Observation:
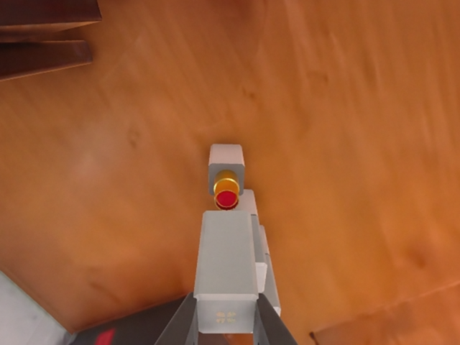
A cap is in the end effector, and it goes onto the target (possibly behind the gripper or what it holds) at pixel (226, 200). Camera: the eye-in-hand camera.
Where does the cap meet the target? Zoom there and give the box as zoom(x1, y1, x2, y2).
zoom(130, 145, 330, 345)
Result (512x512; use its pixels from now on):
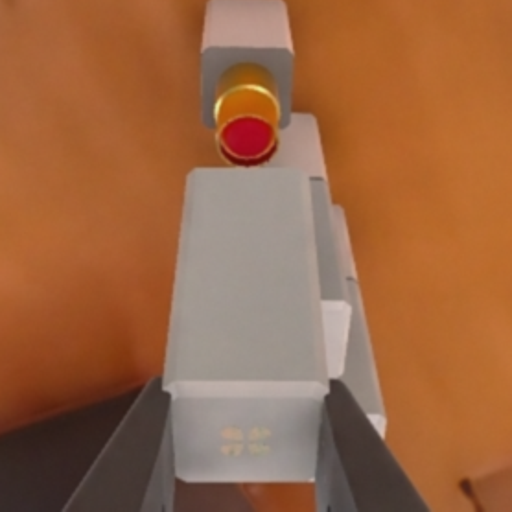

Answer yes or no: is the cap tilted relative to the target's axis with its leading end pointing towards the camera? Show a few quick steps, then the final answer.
If it were straight, the cap would be seen about 36° from end-on
It's seen about 42° from end-on
Its tail end leans 42 - 36 = 6° away from the camera, so its leading end points towards the camera
Answer: Yes

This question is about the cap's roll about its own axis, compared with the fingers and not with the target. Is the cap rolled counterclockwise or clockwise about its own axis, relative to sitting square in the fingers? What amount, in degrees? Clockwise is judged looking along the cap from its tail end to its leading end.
Counterclockwise, 1°

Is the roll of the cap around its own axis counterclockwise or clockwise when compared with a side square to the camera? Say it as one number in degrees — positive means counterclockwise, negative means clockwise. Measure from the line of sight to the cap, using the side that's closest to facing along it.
0

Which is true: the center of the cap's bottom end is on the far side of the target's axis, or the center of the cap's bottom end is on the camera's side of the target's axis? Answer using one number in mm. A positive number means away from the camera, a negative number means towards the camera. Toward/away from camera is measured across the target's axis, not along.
1.9

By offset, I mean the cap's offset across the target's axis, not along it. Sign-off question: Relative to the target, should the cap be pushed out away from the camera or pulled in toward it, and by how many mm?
In toward the camera, 1.9 mm

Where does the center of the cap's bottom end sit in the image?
(248, 213)

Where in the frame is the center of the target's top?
(248, 142)

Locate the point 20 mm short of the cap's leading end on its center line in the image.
(247, 300)

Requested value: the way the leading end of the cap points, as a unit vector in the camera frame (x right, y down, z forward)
[0.00, -0.52, 0.85]

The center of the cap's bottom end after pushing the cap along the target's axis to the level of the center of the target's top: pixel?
(247, 149)

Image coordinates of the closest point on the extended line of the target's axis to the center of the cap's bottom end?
(249, 205)

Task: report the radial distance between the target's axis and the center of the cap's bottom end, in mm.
1.9 mm
